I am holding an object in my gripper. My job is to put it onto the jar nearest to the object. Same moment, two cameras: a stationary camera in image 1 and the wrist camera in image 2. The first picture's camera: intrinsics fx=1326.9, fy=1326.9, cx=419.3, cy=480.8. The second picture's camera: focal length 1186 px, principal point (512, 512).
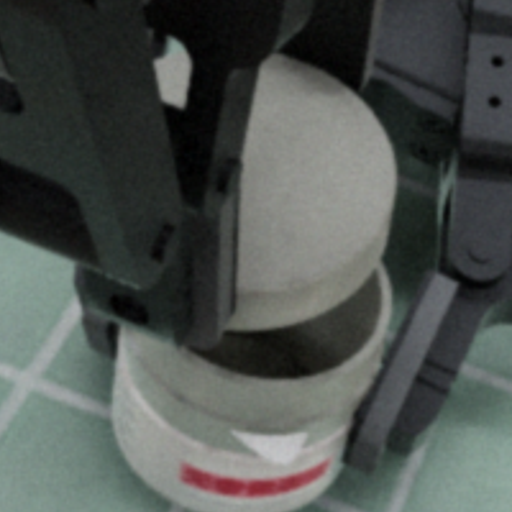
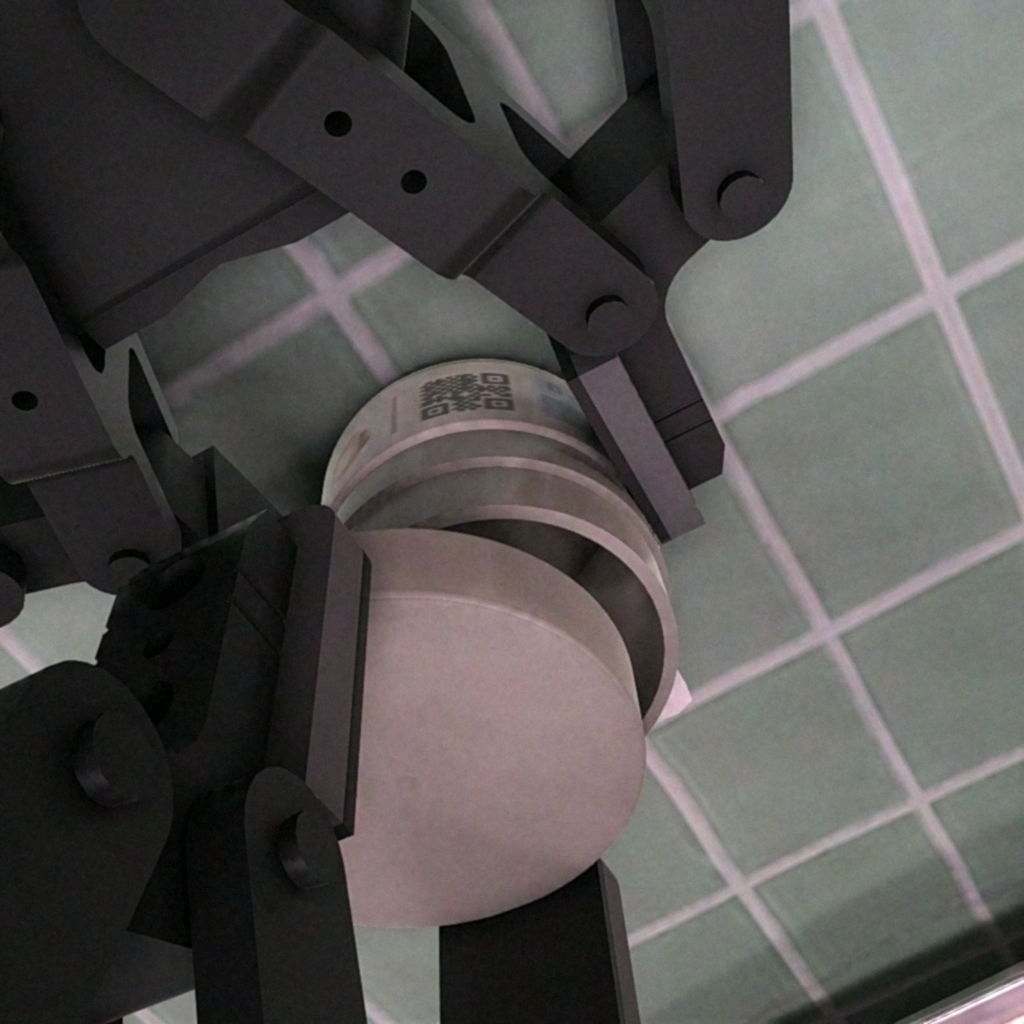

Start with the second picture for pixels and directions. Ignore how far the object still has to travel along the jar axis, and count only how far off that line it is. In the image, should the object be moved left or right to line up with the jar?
Right

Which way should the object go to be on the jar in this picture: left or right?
right

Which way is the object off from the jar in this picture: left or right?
left

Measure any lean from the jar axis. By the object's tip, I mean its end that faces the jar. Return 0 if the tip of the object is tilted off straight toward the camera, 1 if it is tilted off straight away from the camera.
0

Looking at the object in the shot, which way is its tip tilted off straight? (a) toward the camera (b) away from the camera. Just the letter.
a

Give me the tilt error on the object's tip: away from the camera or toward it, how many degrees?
Toward the camera, 7°

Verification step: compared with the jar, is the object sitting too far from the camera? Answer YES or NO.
NO
